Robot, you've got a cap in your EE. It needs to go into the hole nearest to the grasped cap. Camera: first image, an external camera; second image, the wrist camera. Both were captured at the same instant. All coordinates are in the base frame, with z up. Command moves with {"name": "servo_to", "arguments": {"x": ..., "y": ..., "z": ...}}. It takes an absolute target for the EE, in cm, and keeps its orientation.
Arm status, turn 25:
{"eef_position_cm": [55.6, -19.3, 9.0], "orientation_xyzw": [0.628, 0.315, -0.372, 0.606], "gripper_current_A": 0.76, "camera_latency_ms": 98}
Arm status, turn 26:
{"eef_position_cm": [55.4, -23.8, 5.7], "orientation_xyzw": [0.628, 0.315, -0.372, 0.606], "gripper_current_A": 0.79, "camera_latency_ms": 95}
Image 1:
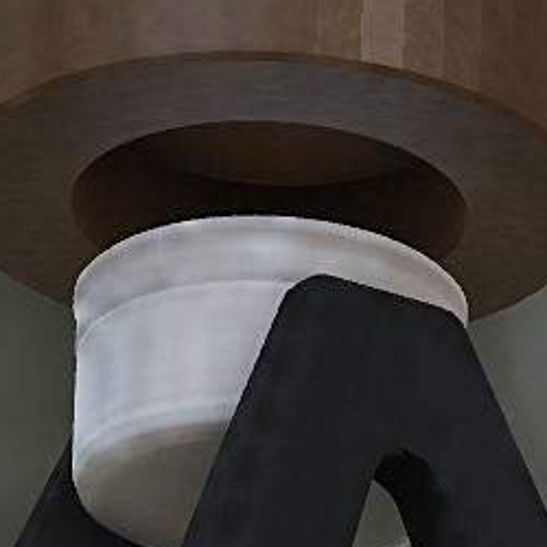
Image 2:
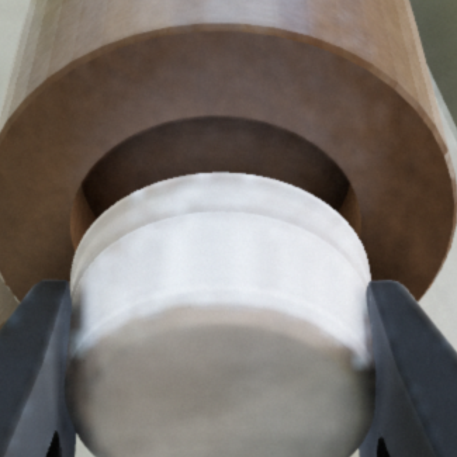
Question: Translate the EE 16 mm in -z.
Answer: {"name": "servo_to", "arguments": {"x": 55.4, "y": -23.8, "z": 4.1}}
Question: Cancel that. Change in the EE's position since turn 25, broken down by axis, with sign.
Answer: [-0.2, -4.5, -3.3]
